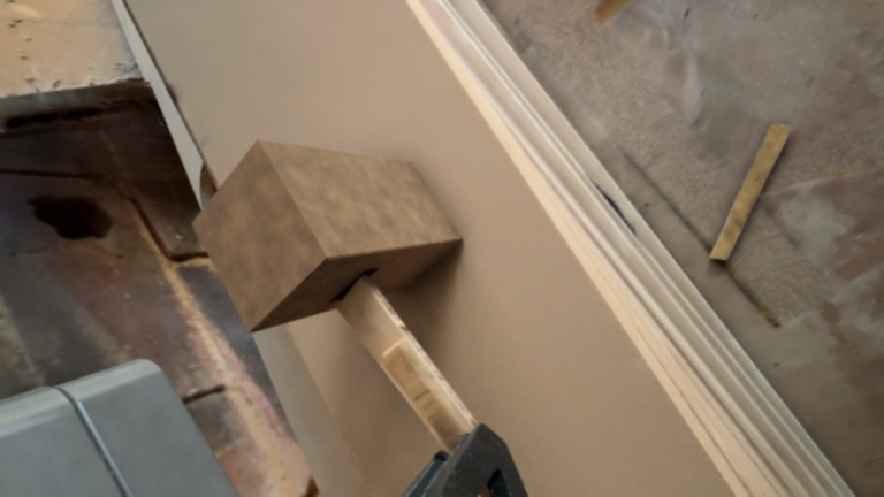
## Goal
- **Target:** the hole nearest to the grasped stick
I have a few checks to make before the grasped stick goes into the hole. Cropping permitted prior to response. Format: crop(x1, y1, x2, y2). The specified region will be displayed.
crop(260, 200, 530, 470)
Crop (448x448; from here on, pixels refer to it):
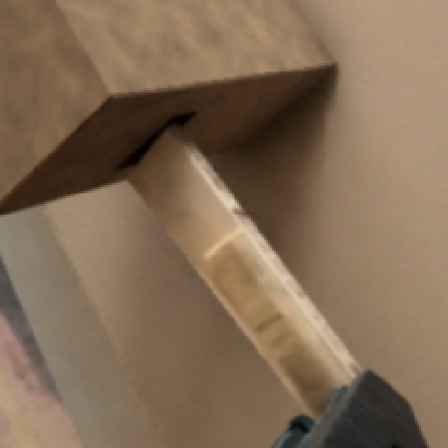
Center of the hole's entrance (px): (155, 141)
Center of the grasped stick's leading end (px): (150, 147)
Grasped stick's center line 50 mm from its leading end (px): (303, 344)
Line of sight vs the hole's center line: 76°
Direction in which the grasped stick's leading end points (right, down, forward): [-0.63, -0.76, 0.15]
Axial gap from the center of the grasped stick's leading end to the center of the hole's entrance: 2.0 mm
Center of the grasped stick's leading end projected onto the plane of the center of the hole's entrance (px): (145, 138)
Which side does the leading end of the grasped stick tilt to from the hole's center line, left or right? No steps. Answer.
Left
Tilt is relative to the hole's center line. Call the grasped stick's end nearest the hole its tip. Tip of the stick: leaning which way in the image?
Left
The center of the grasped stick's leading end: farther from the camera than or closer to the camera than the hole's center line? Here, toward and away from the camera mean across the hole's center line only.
Closer
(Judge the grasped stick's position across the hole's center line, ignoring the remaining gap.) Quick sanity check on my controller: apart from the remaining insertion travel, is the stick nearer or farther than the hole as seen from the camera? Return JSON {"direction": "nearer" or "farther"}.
{"direction": "nearer"}
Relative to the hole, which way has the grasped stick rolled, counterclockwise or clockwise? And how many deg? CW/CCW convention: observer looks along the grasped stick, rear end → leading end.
Counterclockwise, 1°
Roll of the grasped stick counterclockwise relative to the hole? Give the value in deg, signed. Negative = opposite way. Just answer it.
1
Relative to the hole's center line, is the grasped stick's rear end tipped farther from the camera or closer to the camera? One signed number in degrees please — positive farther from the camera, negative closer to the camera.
2
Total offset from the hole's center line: 6.3 mm
